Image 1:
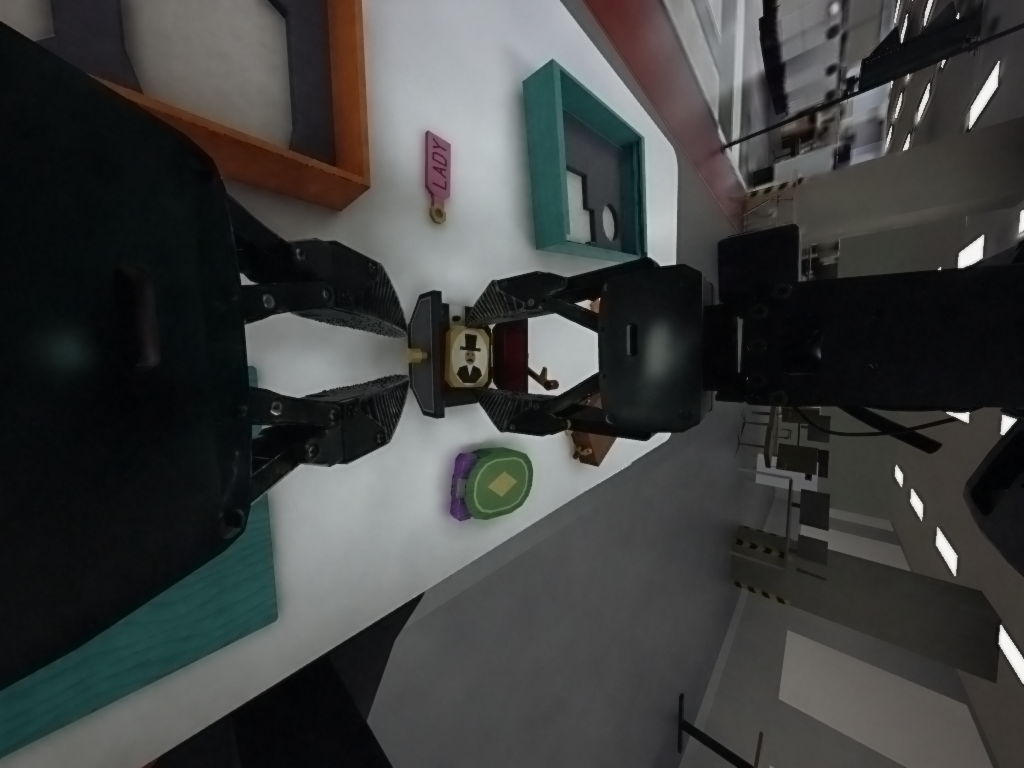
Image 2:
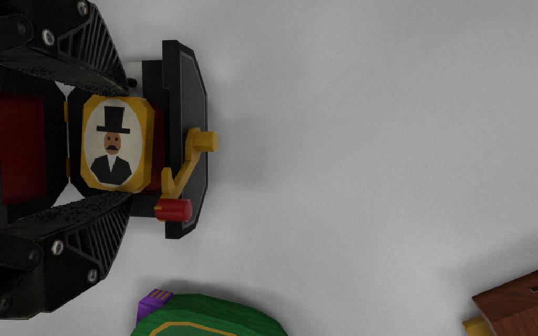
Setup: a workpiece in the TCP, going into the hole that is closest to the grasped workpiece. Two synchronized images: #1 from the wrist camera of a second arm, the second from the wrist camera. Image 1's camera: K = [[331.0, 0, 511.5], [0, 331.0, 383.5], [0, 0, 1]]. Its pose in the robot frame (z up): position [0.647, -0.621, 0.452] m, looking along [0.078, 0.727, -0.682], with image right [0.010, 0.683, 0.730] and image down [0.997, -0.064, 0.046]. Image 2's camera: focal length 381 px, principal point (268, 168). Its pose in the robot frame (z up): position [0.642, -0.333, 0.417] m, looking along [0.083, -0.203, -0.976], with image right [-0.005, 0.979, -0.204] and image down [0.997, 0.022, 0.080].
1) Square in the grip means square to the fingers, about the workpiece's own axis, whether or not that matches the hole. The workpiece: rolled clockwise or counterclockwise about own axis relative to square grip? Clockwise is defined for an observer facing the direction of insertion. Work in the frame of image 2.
clockwise
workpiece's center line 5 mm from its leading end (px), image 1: (468, 357)
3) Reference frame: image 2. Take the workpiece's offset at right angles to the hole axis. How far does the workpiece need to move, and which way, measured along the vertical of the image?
2.4 mm toward the bottom
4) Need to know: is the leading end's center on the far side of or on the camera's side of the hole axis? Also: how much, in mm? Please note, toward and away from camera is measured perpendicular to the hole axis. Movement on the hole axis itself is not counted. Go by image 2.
0.5 mm to the camera's side
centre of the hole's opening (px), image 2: (129, 147)
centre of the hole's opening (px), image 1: (458, 360)
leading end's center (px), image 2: (121, 143)
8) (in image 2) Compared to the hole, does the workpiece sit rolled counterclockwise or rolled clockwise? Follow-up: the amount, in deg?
5° clockwise
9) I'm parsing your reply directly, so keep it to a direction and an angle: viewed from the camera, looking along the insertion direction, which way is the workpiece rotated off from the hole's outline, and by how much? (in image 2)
clockwise 5°
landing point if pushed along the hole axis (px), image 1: (459, 357)
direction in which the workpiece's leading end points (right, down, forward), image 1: [-0.67, -0.03, 0.74]
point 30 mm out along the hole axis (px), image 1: (482, 360)
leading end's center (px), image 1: (465, 357)
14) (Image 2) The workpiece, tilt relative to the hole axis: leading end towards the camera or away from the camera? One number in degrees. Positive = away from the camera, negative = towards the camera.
-4
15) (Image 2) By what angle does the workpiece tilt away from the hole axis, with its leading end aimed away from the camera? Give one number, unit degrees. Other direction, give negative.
-4
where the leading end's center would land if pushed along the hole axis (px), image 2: (130, 143)
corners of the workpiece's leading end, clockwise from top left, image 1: (446, 325), (484, 331), (482, 387), (444, 386)
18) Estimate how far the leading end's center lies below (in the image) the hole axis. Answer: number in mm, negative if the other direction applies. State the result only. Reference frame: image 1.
-2.4
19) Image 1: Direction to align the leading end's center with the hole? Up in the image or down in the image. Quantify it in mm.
2.4 mm down
